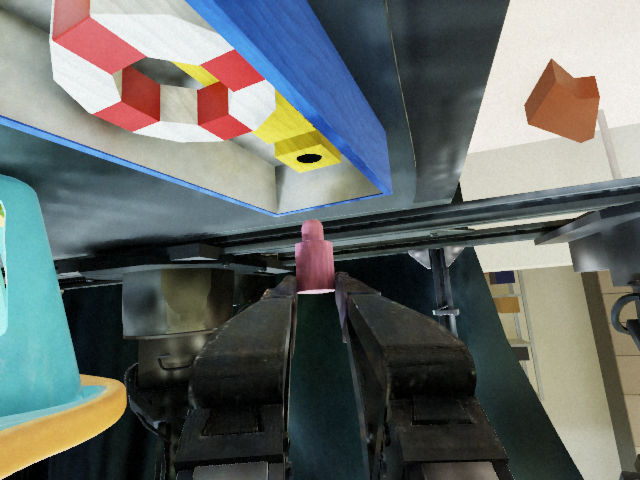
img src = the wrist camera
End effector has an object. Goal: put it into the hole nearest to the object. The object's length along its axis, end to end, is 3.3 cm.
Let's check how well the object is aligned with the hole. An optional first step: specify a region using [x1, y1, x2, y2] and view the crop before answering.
[210, 130, 410, 330]
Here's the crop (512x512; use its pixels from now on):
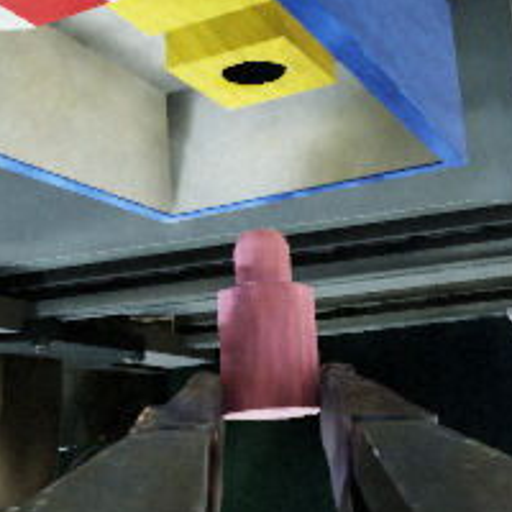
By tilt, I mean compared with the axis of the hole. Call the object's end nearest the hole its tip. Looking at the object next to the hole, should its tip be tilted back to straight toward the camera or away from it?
Its tip should be tilted back toward the camera.
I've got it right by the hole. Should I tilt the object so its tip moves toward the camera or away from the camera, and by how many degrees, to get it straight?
Tip toward the camera, 4°
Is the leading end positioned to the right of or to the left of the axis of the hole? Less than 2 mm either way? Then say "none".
none
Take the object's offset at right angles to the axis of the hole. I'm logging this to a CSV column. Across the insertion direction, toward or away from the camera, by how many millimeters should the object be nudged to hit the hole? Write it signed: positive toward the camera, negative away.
15
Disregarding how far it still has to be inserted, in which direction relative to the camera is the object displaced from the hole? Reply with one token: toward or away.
away
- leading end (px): [260, 235]
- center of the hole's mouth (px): [254, 77]
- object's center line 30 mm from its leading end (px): [270, 397]
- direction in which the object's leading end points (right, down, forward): [-0.07, -0.97, 0.25]
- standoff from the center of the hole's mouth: 24 mm
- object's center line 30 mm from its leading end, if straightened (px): [272, 398]
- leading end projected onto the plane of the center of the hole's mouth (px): [251, 110]
